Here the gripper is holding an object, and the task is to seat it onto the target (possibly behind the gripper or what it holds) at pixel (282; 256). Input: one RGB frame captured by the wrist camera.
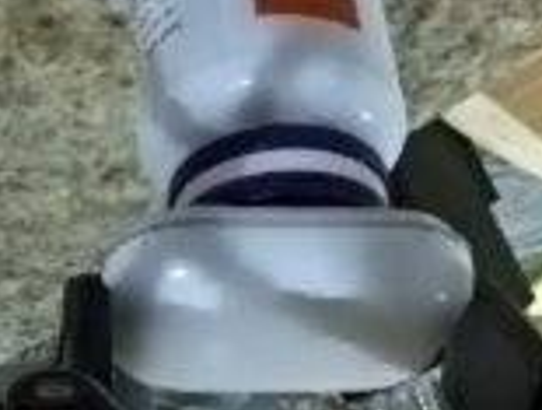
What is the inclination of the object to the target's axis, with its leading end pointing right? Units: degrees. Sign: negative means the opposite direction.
1
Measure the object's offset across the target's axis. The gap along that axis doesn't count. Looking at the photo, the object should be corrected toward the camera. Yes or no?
No
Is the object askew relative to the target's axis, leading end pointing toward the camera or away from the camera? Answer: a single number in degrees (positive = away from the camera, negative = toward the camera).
1
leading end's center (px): (280, 256)
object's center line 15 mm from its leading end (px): (285, 337)
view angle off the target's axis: 61 degrees
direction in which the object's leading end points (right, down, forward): [0.02, -0.83, 0.55]
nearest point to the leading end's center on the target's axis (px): (283, 263)
